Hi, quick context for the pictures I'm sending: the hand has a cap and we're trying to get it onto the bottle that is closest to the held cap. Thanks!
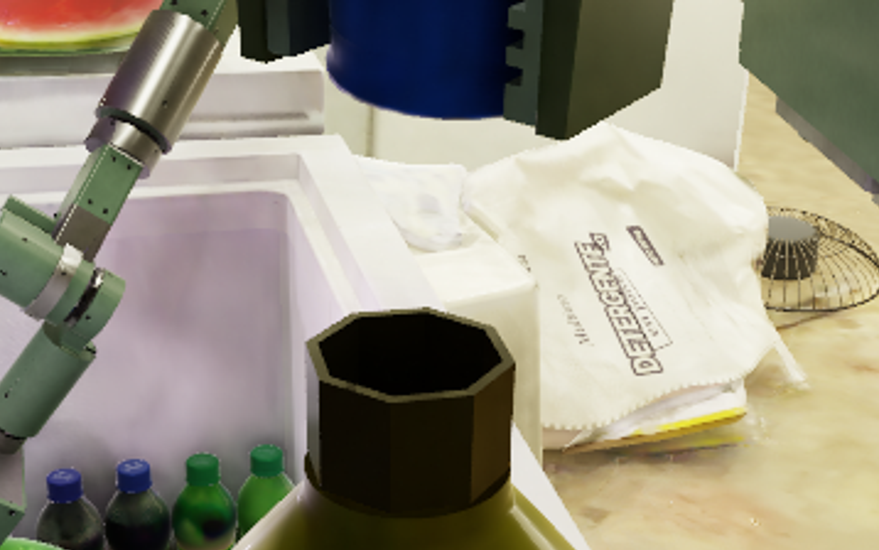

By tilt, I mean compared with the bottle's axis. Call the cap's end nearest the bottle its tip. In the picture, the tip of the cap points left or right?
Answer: right

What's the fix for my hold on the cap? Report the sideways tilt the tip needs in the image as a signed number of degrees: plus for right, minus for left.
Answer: -3°

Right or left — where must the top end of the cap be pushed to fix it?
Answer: It must be pushed to the right.

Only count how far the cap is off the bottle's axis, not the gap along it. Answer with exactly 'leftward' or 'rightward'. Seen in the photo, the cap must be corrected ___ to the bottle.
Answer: leftward

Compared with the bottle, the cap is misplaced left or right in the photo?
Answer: Right

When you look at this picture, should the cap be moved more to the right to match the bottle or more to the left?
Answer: left

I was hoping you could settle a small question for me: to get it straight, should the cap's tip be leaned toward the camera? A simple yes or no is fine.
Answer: Yes

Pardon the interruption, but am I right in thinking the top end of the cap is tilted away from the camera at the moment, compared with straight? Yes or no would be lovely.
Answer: No

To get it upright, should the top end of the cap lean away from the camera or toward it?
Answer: away

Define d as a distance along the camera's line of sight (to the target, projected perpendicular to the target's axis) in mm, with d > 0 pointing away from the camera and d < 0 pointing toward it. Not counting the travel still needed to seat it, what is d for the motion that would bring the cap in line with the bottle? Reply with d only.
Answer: -12.5

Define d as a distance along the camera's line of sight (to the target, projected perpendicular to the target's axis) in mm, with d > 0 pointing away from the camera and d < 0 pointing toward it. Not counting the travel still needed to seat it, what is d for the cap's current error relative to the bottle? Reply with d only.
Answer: 12.5
